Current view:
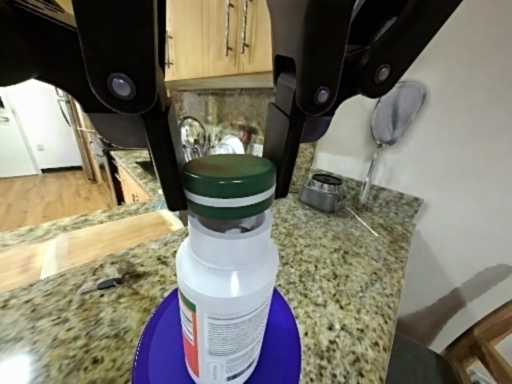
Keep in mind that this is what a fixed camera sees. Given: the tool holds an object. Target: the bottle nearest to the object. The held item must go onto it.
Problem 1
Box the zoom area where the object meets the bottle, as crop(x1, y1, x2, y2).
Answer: crop(120, 110, 290, 280)
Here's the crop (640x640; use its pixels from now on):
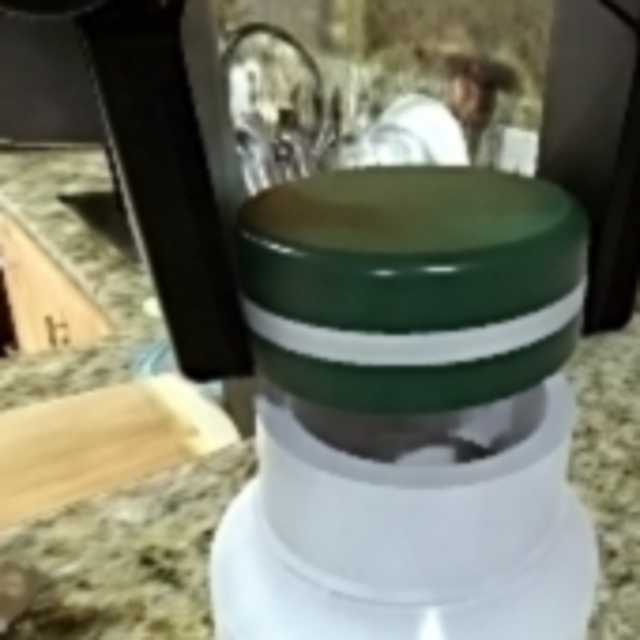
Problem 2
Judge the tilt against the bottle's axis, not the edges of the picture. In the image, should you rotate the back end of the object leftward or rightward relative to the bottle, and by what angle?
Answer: Rightward, 5°
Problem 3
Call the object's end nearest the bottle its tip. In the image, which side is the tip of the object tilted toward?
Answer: Right
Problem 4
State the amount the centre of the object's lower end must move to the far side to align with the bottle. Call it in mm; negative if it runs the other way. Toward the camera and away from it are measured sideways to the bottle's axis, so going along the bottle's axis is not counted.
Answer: -1.7
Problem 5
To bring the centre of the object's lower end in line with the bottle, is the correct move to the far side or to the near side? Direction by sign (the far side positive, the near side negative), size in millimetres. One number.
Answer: -1.7
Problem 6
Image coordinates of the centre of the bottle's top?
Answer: [421, 386]
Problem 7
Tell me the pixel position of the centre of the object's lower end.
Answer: [419, 323]
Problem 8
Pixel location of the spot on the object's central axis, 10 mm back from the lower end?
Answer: [415, 243]
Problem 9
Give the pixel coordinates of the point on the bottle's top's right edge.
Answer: [574, 392]
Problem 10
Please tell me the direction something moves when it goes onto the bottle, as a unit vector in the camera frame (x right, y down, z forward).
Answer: [-0.11, 0.91, 0.40]
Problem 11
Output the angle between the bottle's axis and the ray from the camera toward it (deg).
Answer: 59
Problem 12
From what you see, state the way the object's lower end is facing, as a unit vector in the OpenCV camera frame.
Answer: [-0.02, 0.91, 0.42]
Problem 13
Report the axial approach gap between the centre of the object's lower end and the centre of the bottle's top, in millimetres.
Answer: 7.6
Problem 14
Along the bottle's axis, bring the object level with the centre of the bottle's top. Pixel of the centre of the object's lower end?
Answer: [416, 379]
